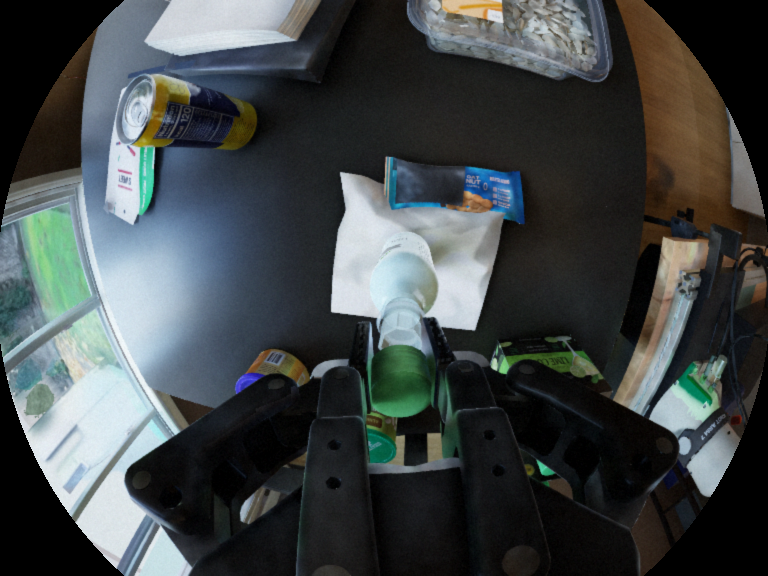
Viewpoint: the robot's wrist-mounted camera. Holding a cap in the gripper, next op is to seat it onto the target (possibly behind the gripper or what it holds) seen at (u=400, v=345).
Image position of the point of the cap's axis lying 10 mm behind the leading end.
(400, 384)
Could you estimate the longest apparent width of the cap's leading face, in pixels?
60
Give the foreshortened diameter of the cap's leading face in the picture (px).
46
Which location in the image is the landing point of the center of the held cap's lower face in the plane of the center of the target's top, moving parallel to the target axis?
(400, 352)
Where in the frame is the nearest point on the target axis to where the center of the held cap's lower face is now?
(399, 362)
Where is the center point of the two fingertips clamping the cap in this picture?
(397, 339)
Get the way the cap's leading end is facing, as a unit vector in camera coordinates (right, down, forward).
[0.00, -0.36, 0.93]
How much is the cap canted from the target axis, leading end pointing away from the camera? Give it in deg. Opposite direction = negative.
1
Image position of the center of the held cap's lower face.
(399, 369)
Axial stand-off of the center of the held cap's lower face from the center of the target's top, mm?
12.5 mm
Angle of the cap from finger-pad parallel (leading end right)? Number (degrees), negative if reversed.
0
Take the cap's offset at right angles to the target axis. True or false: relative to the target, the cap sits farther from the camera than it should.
True
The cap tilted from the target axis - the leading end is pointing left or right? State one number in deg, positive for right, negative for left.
-5
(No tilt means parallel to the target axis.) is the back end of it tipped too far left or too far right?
right
